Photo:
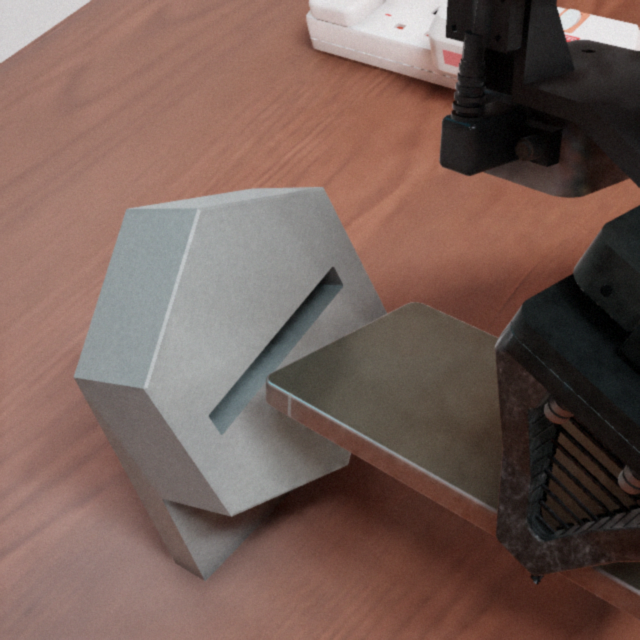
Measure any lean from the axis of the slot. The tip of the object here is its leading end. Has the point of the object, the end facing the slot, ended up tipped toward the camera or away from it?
Toward the camera
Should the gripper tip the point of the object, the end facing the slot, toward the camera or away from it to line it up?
Away from it
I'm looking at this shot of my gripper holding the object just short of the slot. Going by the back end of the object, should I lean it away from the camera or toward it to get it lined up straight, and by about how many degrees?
Toward the camera, 5°
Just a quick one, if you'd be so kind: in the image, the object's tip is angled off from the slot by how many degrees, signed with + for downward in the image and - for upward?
-17°
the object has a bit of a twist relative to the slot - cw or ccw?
cw
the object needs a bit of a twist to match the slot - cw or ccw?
ccw
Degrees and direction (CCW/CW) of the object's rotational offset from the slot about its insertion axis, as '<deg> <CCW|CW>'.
21 CW
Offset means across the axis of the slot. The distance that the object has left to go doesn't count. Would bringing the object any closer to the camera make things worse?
No
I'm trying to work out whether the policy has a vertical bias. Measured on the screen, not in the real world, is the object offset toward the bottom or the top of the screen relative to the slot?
Top
